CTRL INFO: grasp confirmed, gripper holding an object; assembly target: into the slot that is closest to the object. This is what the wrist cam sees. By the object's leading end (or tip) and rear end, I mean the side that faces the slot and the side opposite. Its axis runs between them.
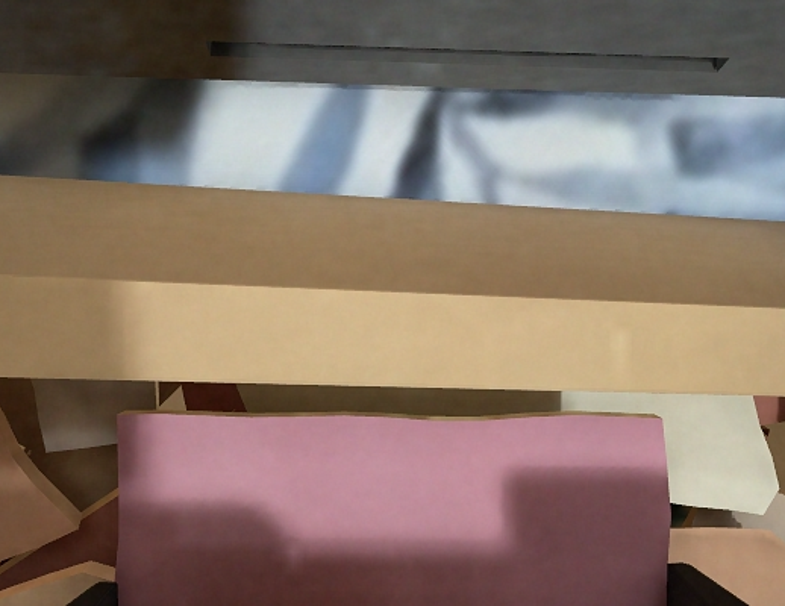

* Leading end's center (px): (387, 411)
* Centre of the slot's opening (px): (466, 57)
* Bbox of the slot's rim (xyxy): [205, 41, 729, 72]
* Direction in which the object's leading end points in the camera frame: [-0.01, -1.00, -0.03]
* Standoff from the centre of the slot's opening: 48 mm
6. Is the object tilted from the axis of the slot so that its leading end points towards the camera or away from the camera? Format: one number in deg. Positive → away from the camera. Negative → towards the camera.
-14
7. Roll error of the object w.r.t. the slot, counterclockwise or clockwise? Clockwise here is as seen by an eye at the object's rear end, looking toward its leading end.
Counterclockwise
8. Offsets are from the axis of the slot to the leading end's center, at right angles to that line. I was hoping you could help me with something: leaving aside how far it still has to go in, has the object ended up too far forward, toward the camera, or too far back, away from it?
back
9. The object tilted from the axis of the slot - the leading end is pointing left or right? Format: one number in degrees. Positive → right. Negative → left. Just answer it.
-1
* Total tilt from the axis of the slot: 14°
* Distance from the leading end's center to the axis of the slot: 10 mm
